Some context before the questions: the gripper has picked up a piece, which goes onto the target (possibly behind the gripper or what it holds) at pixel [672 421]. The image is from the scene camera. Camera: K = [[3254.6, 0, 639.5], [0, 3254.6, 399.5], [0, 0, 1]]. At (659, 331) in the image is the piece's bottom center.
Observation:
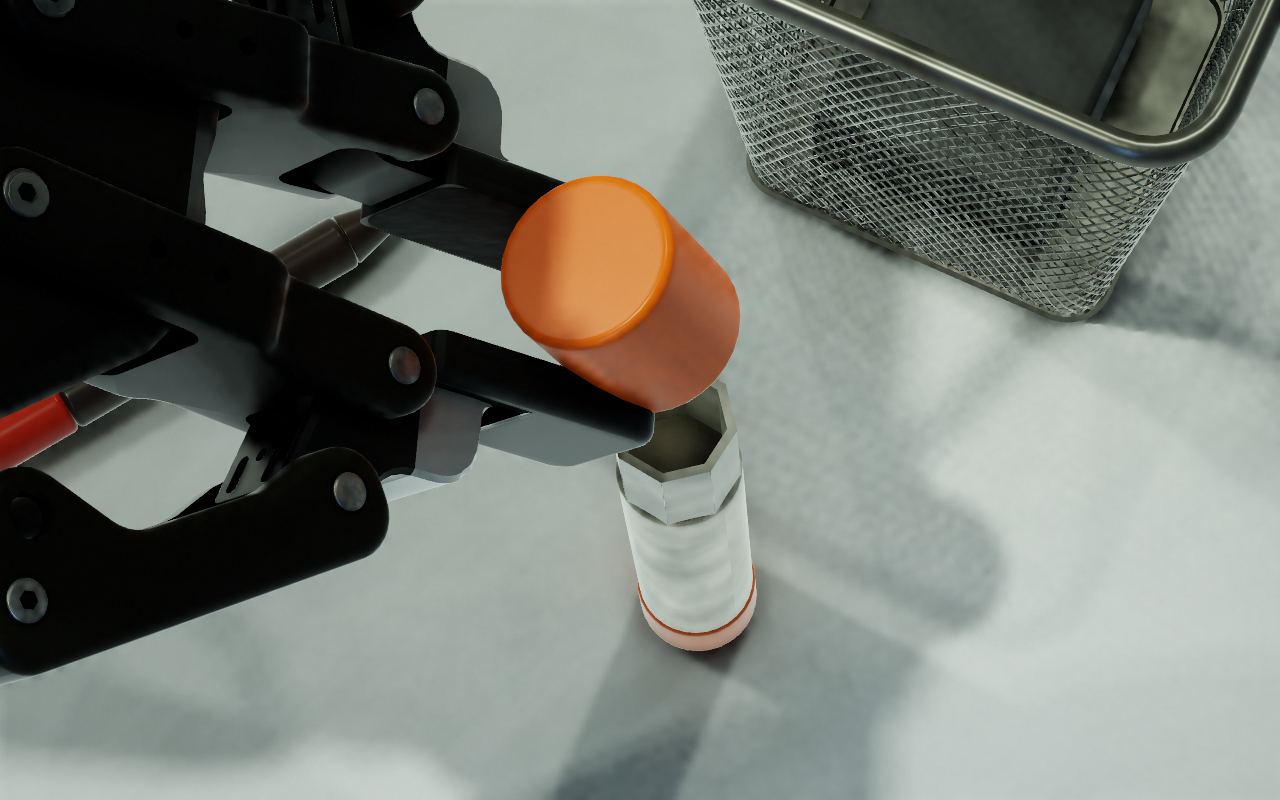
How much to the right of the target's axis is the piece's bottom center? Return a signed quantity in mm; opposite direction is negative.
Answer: -0.3
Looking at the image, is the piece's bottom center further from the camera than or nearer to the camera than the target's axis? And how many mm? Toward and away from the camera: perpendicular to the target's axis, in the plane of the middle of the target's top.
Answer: Nearer, 0.1 mm
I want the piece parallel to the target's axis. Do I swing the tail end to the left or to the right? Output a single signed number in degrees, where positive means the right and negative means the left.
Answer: 18.9
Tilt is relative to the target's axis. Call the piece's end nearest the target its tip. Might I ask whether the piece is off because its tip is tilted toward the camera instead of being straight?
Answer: Yes
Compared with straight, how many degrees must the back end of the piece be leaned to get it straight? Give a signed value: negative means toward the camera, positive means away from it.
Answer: -3.8°
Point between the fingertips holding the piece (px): (620, 343)
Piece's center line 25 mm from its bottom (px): (587, 263)
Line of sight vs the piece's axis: 30.7°
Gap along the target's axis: 38.1 mm
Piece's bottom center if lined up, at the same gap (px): (661, 330)
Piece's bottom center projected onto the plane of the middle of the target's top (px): (670, 422)
